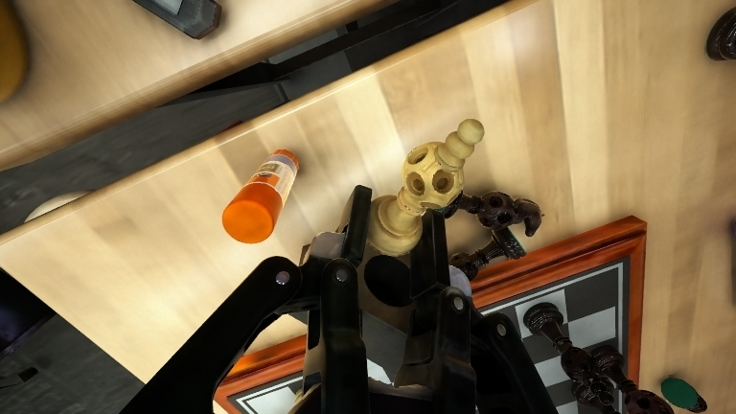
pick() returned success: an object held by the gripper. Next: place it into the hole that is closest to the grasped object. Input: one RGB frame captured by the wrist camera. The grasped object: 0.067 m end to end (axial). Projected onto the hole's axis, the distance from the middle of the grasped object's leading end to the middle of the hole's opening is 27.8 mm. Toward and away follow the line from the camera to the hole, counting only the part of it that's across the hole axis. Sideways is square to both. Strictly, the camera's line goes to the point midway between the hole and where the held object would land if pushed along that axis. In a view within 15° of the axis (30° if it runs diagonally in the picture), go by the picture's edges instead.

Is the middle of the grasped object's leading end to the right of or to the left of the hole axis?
Left

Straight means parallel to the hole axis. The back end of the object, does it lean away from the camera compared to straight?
No

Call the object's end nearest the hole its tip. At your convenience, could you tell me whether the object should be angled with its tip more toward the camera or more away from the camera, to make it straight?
Toward
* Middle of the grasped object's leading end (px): (388, 227)
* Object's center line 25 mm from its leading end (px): (411, 199)
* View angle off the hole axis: 43.6°
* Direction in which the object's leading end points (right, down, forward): [-0.30, 0.50, 0.81]
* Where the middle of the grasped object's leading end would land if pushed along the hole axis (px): (367, 262)
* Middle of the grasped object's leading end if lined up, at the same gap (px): (416, 245)
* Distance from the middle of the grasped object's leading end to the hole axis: 15.2 mm
